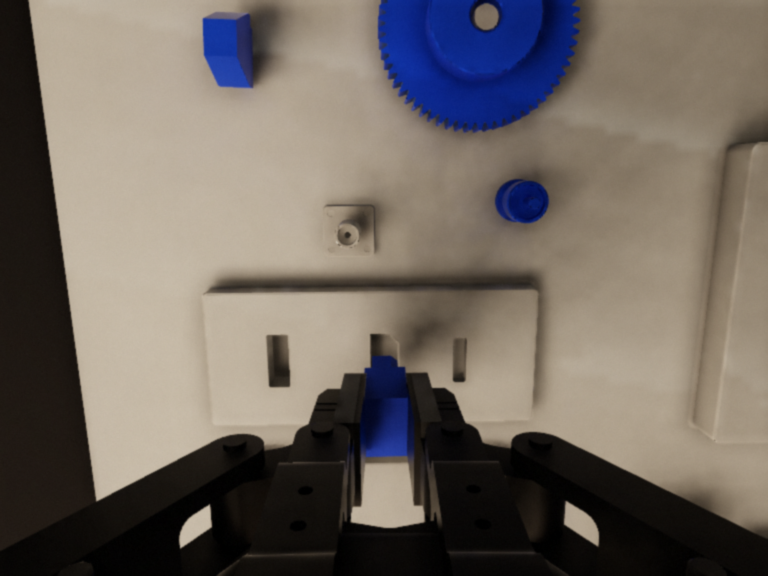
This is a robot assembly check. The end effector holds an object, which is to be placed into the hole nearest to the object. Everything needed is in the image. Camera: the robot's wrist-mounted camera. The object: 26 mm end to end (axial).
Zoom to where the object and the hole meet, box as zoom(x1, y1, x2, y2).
zoom(320, 320, 460, 460)
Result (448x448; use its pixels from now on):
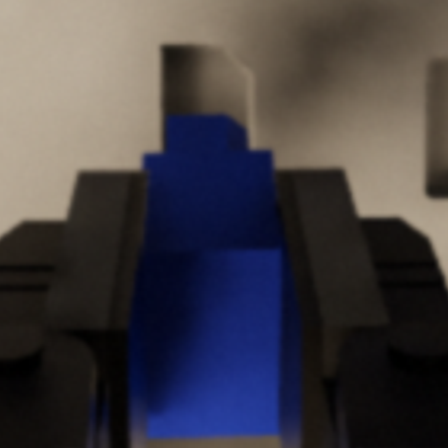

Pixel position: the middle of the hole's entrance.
(207, 125)

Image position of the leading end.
(209, 182)

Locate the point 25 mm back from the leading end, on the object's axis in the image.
(212, 340)

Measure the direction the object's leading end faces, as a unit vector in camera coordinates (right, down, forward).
[-0.01, -0.42, 0.91]

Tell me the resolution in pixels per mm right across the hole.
9.0

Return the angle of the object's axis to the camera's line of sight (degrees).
34°

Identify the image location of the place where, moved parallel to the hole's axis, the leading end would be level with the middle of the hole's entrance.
(206, 141)

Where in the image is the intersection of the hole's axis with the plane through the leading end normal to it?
(210, 164)

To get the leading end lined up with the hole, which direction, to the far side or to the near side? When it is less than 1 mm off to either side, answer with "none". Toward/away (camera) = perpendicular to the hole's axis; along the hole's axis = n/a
Near side

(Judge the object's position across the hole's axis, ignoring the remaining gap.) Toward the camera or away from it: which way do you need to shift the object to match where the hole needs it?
Toward

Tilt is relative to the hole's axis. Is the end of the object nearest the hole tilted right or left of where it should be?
right

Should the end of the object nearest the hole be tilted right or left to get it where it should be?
left

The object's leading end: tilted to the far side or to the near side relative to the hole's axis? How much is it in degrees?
Near side, 13°

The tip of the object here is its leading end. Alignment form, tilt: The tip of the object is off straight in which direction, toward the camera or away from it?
The tip is off straight by 13° toward the camera.

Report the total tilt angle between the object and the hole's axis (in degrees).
13°
